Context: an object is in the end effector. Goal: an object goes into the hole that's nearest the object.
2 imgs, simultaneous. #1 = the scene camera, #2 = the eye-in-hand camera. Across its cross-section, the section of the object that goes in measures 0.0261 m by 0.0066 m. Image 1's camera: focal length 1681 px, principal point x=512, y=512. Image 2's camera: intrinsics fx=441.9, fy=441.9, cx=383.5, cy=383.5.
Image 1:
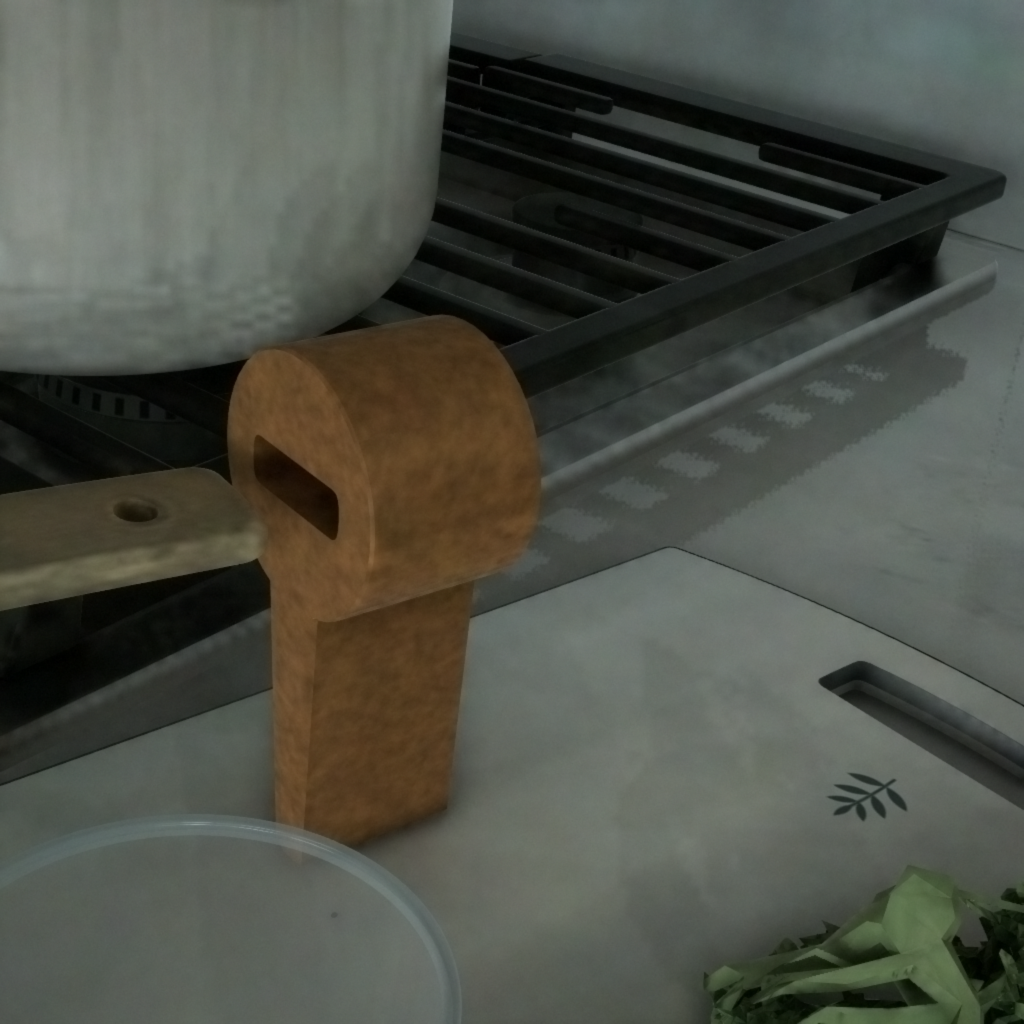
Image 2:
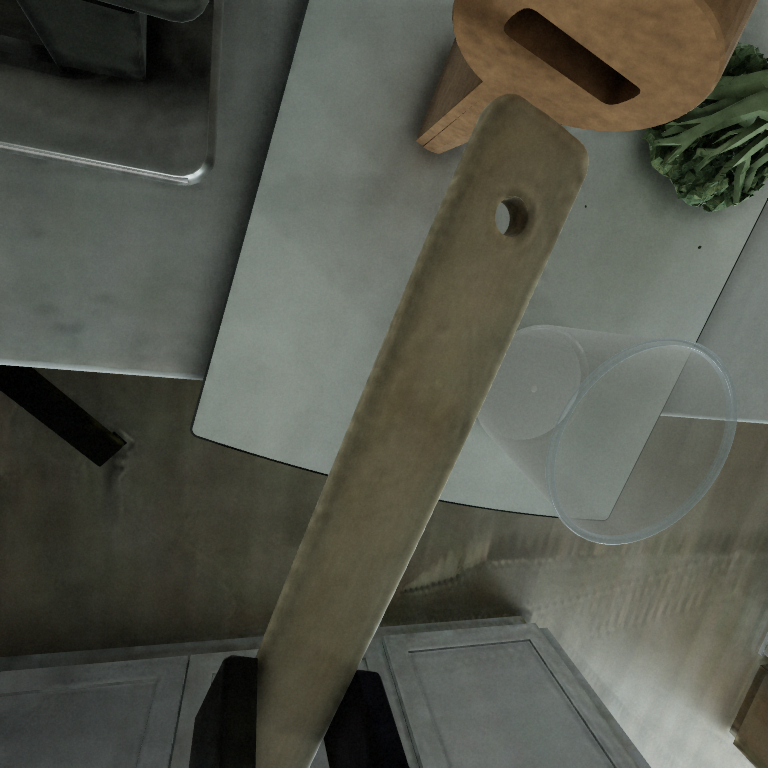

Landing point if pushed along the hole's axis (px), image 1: x=296, y=496
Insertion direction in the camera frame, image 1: [0.79, -0.22, 0.57]
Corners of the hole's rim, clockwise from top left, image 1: x=253, y=430, x=339, y=495, x=337, y=545, x=253, y=478
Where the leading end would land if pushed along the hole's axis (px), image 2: x=569, y=66
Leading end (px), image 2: x=546, y=120
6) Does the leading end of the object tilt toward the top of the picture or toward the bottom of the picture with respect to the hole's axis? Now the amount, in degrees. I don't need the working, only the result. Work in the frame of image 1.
Down, 3.8°
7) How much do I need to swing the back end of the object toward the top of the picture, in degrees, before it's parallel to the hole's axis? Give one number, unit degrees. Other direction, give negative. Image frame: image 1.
-3.8
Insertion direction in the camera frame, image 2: [0.37, -0.91, -0.18]
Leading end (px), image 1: x=245, y=509
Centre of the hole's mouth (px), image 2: x=572, y=61
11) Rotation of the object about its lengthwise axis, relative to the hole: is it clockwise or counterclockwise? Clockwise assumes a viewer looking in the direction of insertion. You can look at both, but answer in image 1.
Clockwise
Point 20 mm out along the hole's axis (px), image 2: x=526, y=166
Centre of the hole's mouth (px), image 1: x=294, y=486
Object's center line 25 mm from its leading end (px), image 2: x=492, y=240
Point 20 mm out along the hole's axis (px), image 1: x=192, y=511
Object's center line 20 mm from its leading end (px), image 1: x=136, y=527
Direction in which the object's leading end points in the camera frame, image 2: [0.39, -0.91, -0.12]
